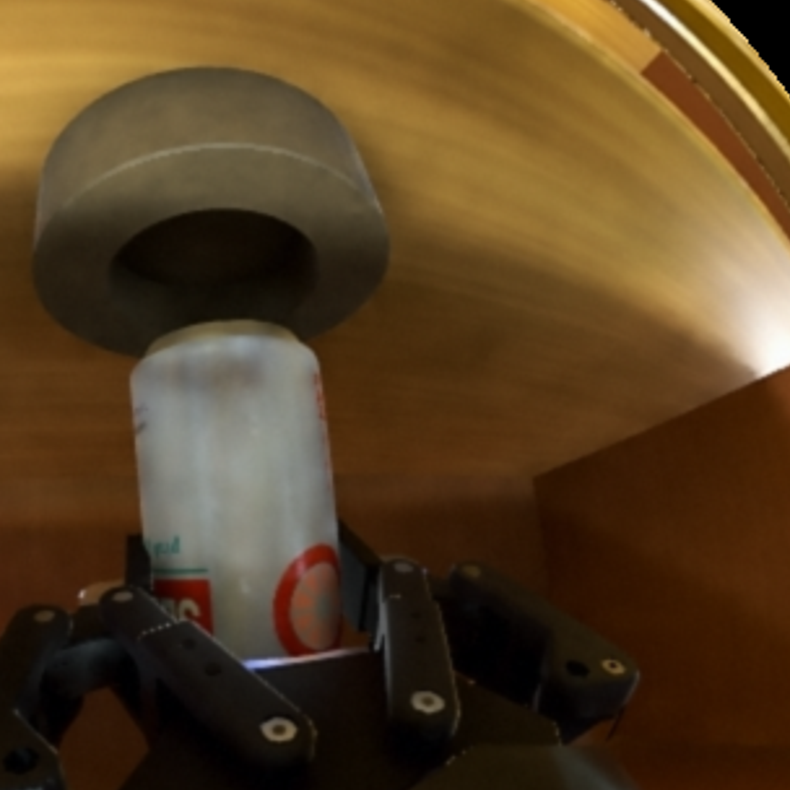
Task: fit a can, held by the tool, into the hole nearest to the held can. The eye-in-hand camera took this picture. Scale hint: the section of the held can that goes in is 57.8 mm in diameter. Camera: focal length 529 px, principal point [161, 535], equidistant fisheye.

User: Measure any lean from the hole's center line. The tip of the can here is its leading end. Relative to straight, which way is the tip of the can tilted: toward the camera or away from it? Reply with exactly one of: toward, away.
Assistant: toward
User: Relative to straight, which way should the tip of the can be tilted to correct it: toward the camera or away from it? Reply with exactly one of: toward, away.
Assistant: away
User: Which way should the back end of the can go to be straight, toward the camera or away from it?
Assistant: Toward the camera, by 10°.
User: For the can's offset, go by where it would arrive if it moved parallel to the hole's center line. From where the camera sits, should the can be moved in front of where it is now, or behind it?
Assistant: in front
